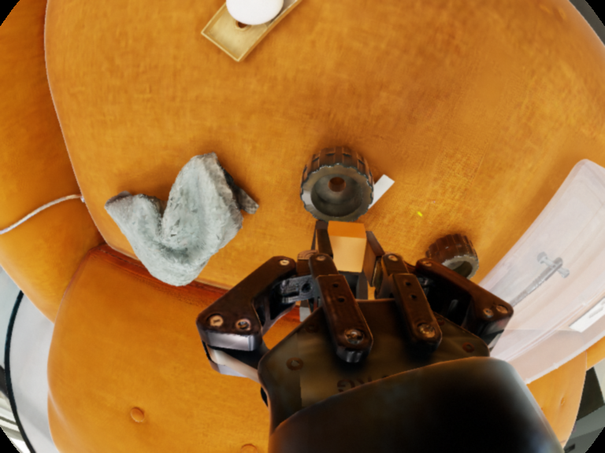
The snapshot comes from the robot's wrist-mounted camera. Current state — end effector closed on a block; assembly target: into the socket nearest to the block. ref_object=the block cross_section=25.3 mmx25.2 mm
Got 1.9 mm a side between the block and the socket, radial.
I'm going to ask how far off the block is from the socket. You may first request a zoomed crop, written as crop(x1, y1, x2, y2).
crop(260, 190, 380, 310)
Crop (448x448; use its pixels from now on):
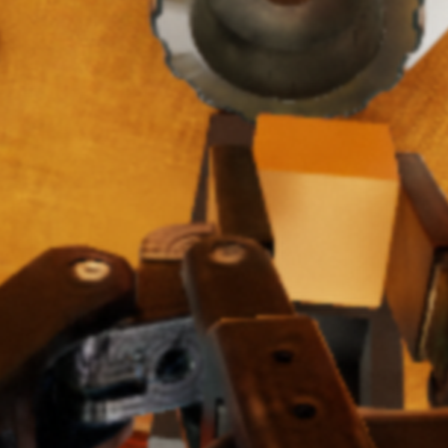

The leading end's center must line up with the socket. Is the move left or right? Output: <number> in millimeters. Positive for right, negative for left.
1

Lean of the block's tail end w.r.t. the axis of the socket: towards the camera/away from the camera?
Away

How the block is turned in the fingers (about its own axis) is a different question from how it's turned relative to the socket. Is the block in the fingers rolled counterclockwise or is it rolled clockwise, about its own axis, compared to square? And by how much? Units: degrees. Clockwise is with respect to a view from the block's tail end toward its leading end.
Clockwise, 8.8 deg

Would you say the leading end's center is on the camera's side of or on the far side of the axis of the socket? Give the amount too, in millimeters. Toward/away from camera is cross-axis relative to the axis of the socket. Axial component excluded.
Far side, 6 mm

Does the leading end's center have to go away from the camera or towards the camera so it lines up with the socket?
Towards

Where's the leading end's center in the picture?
(310, 267)

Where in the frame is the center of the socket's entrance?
(299, 366)

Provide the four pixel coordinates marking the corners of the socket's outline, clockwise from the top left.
(235, 307), (370, 318), (370, 431), (220, 418)

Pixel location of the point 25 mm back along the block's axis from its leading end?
(324, 146)

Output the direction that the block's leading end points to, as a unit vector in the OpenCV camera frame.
[-0.03, 0.92, 0.39]

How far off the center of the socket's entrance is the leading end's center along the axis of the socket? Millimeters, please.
23 mm

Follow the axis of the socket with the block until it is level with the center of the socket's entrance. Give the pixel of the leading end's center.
(299, 344)

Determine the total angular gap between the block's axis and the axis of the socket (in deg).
15.2 deg
